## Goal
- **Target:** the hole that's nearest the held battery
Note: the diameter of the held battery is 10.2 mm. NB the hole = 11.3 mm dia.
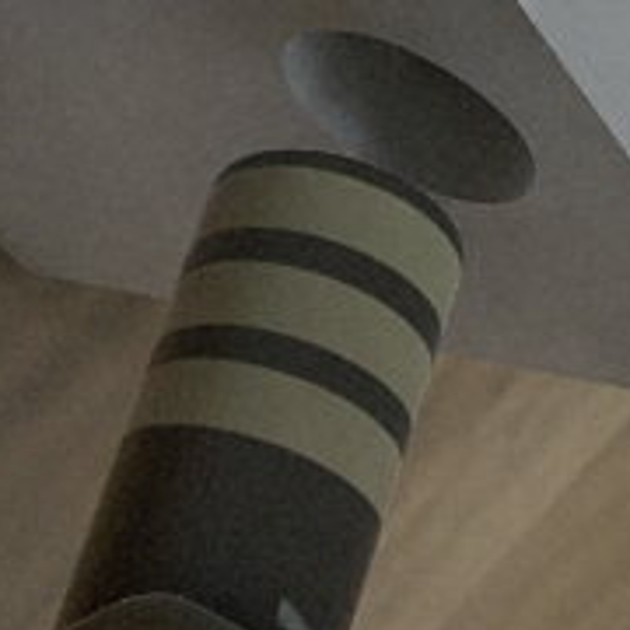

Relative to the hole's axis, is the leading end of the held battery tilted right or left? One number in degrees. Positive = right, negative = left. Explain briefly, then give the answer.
Leading end at (346, 199)
10 mm back along its center line: (270, 425)
If it were straight, that would be at (222, 418)
The difference has a component of 44.9 px right
At about 26.61 px/mm, that's 44.9 / 26.61 = 1.7 mm
Its tail end leans asin(1.7 / 10) = 10° that way, so its leading end points left
Answer: -10

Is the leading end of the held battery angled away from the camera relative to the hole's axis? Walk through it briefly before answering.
If it were straight, the held battery would be seen about 69° from end-on
It's seen about 60° from end-on
Its tail end leans 69 - 60 = 9° towards the camera, so its leading end points away from the camera
Answer: yes

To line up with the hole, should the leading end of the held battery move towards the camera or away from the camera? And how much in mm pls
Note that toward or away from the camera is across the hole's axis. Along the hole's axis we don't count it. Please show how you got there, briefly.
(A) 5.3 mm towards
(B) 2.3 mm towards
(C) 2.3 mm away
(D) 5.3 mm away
Leading end at (346, 199), hole at (406, 120)
Gap along the axis ≈ 5.0 mm
Pushed straight in, it lands at (406, 92)
Its miss has a component of 24.3 px towards the camera
Scale that way ≈ 10.69 px/mm
Offset = 24.3 / 10.69 = 2.3 mm
Answer: C
